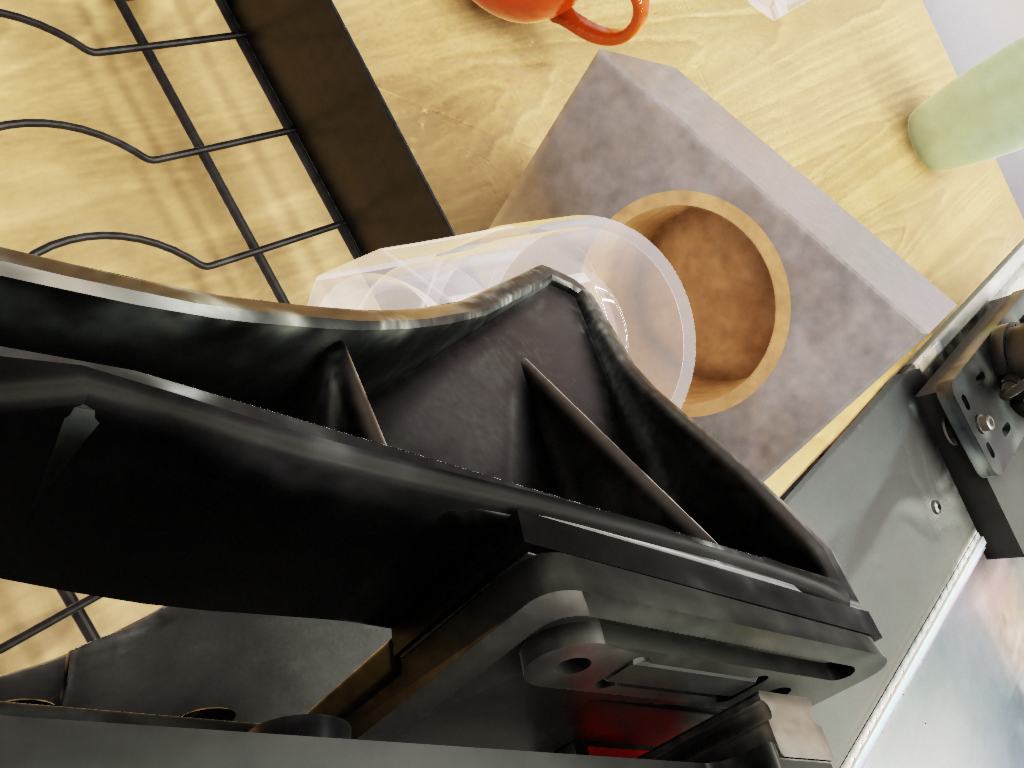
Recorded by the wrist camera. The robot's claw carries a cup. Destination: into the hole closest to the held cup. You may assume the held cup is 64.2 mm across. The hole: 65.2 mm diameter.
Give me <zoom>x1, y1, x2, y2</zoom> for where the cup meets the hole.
<zoom>400, 50, 850, 500</zoom>
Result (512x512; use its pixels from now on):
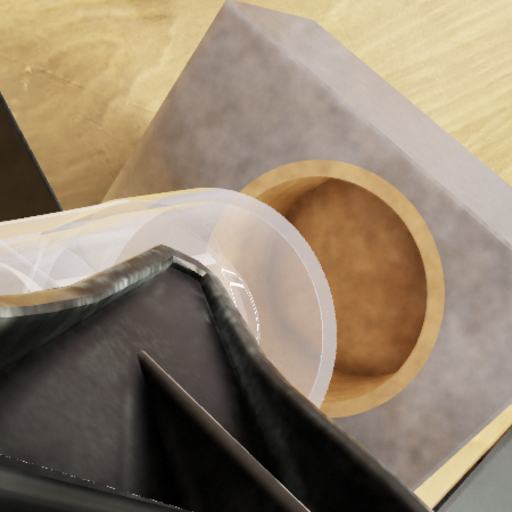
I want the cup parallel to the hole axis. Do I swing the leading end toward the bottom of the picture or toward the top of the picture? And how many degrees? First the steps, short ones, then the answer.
Leading end at (203, 332)
10 mm back along its center line: (179, 336)
If it were straight, that would be at (179, 340)
The difference has a component of 3.5 px toward the top of the picture
At about 4.58 px/mm, that's 3.5 / 4.58 = 0.8 mm
Its rear end leans asin(0.8 / 10) = 5° that way, so its leading end points toward the bottom of the picture
=> Up, 5°
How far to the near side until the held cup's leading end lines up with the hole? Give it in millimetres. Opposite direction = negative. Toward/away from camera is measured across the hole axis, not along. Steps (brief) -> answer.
Leading end at (203, 332), hole at (313, 292)
Gap along the axis ≈ 66.4 mm
Pushed straight in, it lands at (322, 292)
Its miss has a component of 8.8 px to the near side
Scale that way ≈ 3.25 px/mm
Offset = 8.8 / 3.25 = 2.7 mm
=> -2.7
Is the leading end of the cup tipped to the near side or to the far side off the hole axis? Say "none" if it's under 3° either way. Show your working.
Leading end at (203, 332)
10 mm back along its center line: (179, 336)
If it were straight, that would be at (179, 340)
The difference has a component of 0.8 px to the near side
At about 3.8 px/mm, that's 0.8 / 3.8 = 0.2 mm
Its rear end leans asin(0.2 / 10) = 1° that way, so its leading end points to the far side
=> none
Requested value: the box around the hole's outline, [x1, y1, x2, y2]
[214, 176, 427, 402]
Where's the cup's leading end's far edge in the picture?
(97, 366)
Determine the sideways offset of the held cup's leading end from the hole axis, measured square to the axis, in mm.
2.8 mm
